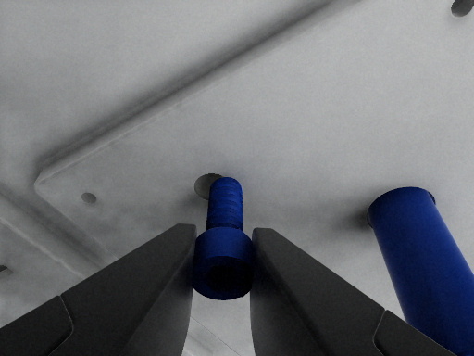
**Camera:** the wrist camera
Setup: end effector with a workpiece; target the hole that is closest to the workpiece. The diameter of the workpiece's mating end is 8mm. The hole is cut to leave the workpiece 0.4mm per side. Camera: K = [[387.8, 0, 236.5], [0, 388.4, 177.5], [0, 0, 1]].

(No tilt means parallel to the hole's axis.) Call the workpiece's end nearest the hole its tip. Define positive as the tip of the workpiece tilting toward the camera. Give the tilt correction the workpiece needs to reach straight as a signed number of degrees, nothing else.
6
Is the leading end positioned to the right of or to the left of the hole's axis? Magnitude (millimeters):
Right, 3.4 mm
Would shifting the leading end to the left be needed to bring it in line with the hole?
Yes
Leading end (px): (225, 190)
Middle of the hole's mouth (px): (212, 188)
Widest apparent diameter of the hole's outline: 36 px
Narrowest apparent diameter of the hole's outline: 27 px
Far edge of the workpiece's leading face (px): (225, 203)
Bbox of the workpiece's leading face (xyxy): [209, 176, 242, 203]
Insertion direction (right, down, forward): [0.00, -0.64, 0.77]
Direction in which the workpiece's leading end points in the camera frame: [0.00, -0.56, 0.83]
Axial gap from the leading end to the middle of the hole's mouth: 0.8 mm
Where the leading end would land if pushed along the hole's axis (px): (226, 188)
